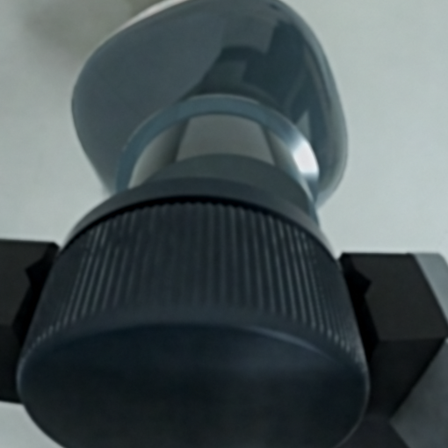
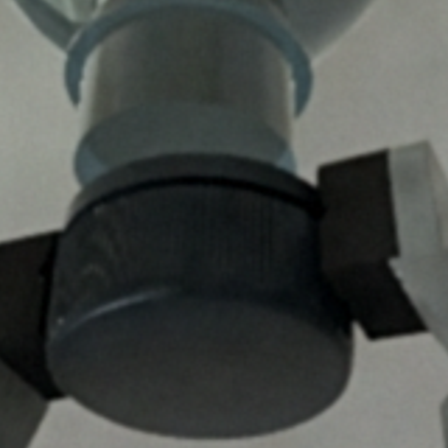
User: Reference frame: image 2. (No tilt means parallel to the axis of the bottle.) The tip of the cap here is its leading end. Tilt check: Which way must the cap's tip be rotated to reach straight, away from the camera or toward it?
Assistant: The tip must be rotated 2° toward the camera.
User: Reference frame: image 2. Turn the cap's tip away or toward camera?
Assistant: toward
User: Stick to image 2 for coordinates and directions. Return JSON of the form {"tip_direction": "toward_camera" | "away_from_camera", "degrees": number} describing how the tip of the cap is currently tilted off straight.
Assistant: {"tip_direction": "away_from_camera", "degrees": 2}
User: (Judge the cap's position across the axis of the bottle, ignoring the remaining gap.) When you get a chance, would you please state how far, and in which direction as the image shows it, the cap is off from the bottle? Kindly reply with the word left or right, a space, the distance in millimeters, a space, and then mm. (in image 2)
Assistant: right 3.0 mm
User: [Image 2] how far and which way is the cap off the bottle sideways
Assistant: 3.0 mm right
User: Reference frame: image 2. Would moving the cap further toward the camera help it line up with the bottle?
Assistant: No
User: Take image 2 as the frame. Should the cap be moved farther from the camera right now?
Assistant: Yes
